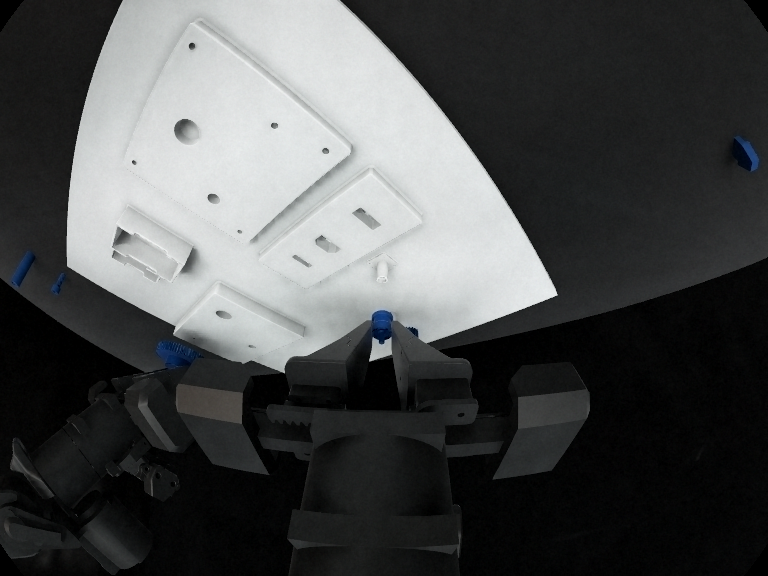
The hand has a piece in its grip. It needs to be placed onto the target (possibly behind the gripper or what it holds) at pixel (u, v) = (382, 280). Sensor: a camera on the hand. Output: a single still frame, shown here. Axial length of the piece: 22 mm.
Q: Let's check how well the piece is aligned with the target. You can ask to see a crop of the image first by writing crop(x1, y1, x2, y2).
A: crop(320, 230, 440, 350)
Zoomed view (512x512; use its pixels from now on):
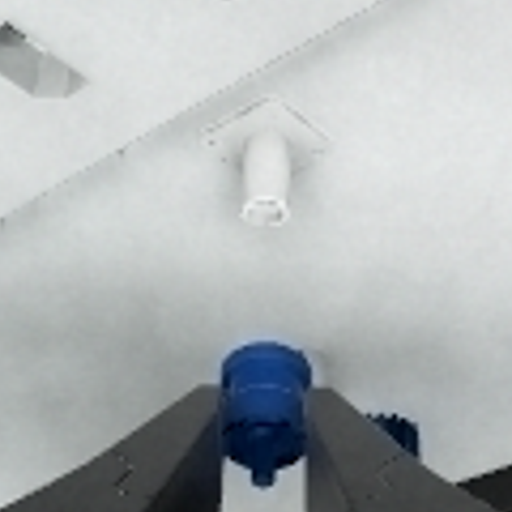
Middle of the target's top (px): [265, 214]
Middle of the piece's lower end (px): [266, 372]
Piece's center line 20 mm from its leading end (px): [263, 471]
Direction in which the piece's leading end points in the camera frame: [0.02, -0.67, 0.74]
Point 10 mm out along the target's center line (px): [264, 262]
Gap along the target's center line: 30.9 mm
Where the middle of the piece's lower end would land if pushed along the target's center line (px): [269, 214]

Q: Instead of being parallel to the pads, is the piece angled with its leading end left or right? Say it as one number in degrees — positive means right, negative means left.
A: 0.0

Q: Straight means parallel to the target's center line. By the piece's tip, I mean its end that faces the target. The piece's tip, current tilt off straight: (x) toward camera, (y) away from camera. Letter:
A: y

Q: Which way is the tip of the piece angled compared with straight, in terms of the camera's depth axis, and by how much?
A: Away from the camera, 12.7°

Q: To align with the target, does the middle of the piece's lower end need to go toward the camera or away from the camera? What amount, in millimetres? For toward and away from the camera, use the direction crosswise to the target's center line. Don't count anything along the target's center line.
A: Toward, 0.1 mm

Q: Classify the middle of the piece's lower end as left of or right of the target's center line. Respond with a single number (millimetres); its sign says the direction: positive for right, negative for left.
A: +0.7
